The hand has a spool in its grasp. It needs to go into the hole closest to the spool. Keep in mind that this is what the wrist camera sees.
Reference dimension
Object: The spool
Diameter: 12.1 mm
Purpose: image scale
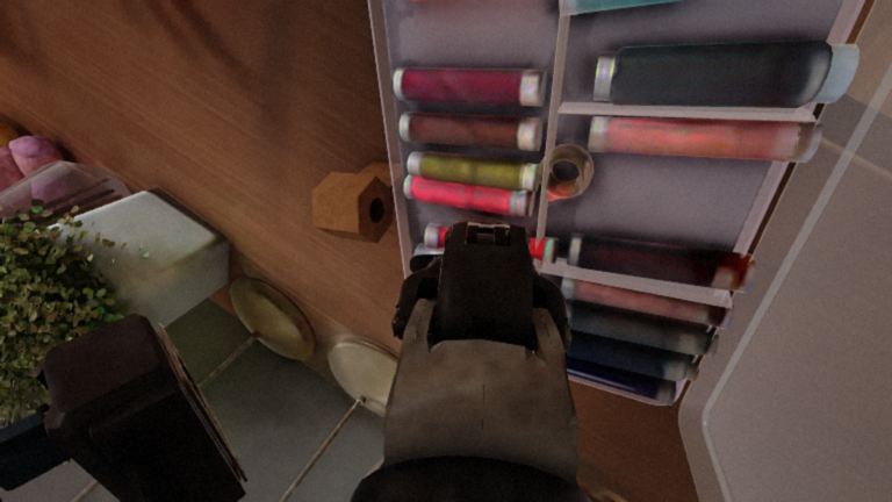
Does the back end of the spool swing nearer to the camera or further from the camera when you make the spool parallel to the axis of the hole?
Nearer
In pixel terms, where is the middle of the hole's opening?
(376, 210)
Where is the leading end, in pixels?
(427, 235)
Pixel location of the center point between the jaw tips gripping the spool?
(479, 233)
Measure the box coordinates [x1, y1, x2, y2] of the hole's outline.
[369, 197, 383, 223]
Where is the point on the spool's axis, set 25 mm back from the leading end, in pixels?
(477, 241)
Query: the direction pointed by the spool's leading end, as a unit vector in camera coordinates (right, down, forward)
[-0.97, -0.13, 0.20]
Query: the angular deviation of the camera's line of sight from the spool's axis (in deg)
75
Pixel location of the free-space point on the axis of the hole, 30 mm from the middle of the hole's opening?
(426, 216)
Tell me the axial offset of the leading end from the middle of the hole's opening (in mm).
31.8
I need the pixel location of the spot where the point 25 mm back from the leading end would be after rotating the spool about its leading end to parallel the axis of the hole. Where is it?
(474, 241)
